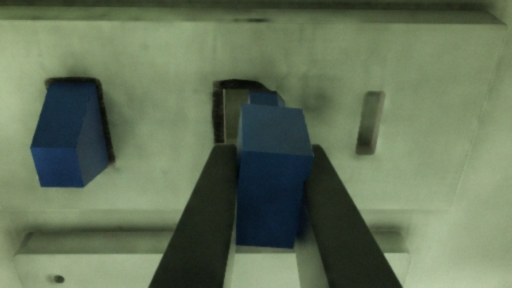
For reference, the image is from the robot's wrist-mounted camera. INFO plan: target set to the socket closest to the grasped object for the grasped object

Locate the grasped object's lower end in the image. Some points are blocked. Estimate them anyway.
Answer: (262, 123)
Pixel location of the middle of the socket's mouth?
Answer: (245, 125)
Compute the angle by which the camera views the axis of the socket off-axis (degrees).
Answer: 31°
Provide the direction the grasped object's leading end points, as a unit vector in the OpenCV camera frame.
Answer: [-0.03, -0.55, 0.84]
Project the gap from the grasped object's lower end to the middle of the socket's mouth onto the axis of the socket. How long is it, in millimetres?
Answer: 4 mm
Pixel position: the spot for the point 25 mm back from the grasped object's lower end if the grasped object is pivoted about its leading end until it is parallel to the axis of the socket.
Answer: (267, 197)
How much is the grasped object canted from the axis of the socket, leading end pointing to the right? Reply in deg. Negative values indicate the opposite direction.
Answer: -1
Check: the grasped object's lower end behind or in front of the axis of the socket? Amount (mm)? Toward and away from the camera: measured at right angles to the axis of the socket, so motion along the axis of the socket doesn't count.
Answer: In front, 2 mm
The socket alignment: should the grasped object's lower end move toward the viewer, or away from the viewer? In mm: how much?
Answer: Away, 2 mm
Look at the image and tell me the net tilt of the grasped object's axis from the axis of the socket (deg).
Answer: 1°
